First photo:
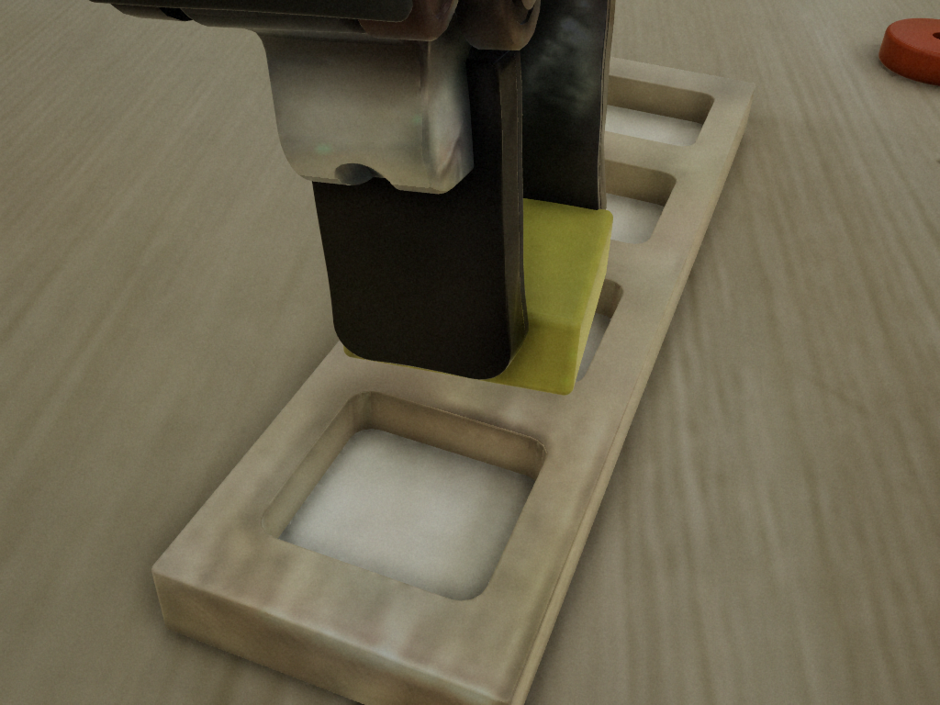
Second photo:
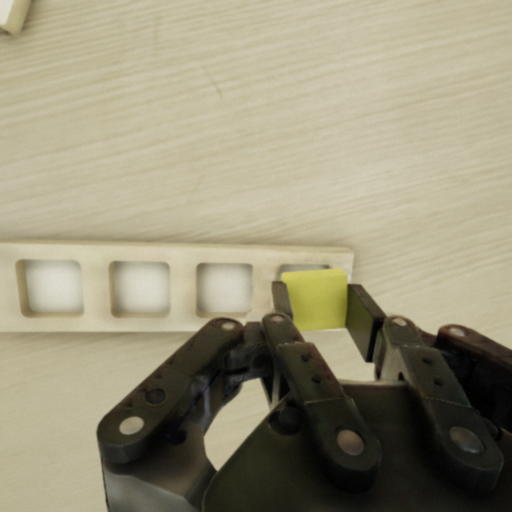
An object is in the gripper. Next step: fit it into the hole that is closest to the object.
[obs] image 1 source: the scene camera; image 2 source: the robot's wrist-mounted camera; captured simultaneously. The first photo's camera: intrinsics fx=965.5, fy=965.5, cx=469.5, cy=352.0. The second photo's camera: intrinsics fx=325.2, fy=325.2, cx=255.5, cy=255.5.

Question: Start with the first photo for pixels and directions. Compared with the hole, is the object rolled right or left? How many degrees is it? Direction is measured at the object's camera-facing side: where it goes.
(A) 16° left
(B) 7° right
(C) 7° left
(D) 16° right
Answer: B
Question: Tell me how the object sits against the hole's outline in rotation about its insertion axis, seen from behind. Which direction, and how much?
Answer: Counterclockwise, 7 degrees
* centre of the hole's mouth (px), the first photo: (410,483)
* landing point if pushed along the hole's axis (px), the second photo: (298,278)
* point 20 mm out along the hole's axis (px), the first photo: (410,387)
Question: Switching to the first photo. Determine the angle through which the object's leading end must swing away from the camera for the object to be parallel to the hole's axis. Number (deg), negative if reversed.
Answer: 5
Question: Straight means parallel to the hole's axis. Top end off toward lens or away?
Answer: away
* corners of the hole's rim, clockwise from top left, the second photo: (278,263), (334,264), (329,318), (275,318)
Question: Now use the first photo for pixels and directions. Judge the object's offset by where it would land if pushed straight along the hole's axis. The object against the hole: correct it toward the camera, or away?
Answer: toward the camera
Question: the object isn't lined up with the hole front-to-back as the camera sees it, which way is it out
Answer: back, away from the camera
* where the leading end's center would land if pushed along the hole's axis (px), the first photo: (473,479)
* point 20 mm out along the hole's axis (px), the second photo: (313,303)
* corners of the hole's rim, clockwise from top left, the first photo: (358,385), (554,443), (476,608), (250,528)
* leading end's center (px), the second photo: (312,296)
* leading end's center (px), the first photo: (483,314)
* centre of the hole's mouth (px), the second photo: (304,291)
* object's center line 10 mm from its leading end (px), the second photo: (315,303)
